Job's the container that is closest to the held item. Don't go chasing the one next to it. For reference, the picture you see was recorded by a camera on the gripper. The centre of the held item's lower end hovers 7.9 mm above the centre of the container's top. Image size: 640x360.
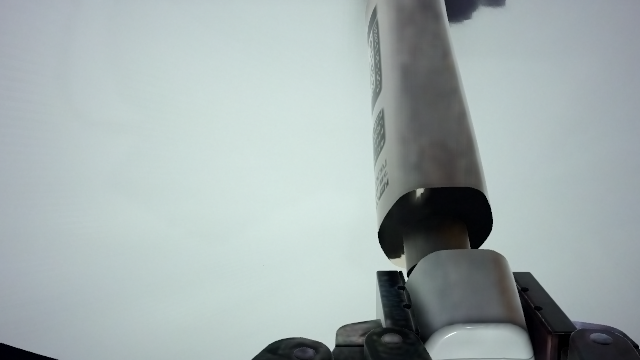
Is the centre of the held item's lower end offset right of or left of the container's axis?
right
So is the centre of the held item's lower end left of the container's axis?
no
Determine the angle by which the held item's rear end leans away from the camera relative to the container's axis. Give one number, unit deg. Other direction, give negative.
-16
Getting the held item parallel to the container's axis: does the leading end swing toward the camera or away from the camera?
toward
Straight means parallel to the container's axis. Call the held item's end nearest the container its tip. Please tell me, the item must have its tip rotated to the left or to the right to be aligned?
To the right.
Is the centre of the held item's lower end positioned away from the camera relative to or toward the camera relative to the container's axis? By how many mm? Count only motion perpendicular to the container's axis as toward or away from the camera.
away, 6.1 mm
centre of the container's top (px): (440, 273)
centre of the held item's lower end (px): (456, 308)
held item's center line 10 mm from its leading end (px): (462, 339)
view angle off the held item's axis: 52°
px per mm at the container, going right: 3.8
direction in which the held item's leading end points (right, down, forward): [0.01, -0.62, 0.78]
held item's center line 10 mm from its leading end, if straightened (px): (461, 344)
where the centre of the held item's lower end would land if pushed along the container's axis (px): (451, 281)
